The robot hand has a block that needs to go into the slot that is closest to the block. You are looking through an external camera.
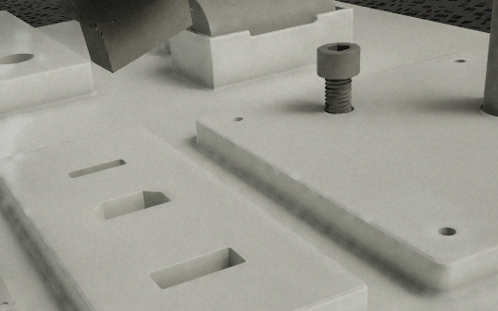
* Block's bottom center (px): [142, 42]

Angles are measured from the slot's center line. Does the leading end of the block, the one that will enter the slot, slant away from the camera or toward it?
away

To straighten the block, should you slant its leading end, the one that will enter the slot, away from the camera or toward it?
toward
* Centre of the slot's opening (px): [196, 266]
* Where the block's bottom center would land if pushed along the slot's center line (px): [169, 270]
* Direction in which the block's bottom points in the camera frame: [0.20, 0.70, 0.68]

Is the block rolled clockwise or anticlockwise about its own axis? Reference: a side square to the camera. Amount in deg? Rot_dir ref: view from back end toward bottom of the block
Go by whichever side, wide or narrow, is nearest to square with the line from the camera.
Anticlockwise, 30.6°

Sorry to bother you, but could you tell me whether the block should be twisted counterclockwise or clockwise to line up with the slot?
Clockwise

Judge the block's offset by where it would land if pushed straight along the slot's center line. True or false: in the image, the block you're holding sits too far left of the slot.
True

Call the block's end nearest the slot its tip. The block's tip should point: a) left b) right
a

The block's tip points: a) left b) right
b
